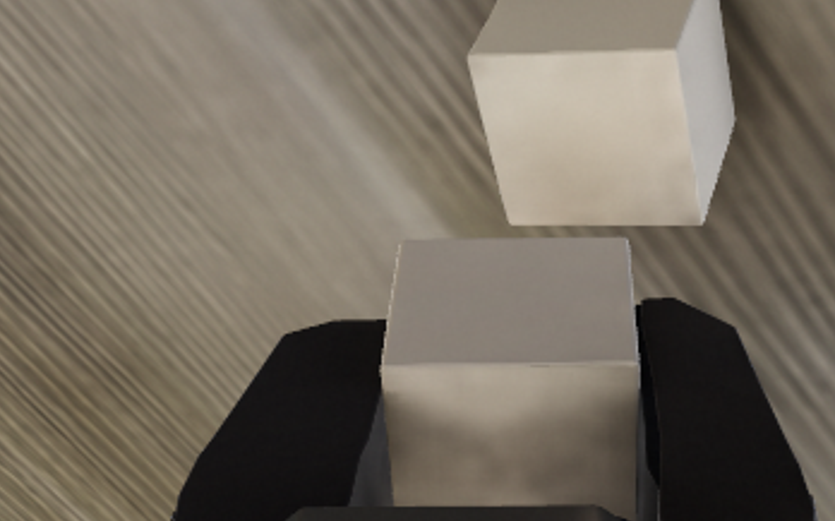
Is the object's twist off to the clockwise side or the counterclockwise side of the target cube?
clockwise

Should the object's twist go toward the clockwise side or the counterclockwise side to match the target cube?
counterclockwise

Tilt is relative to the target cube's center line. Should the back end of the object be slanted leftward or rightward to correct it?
It should be slanted leftward.

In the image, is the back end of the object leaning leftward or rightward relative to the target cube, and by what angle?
Rightward, 12°

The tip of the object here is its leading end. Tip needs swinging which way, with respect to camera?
Toward the camera.

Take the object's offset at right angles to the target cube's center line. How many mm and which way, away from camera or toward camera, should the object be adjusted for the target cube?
9.1 mm toward the camera.

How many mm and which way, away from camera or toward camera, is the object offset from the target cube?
9.1 mm away from the camera.

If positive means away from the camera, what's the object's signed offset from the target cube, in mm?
+9.1 mm
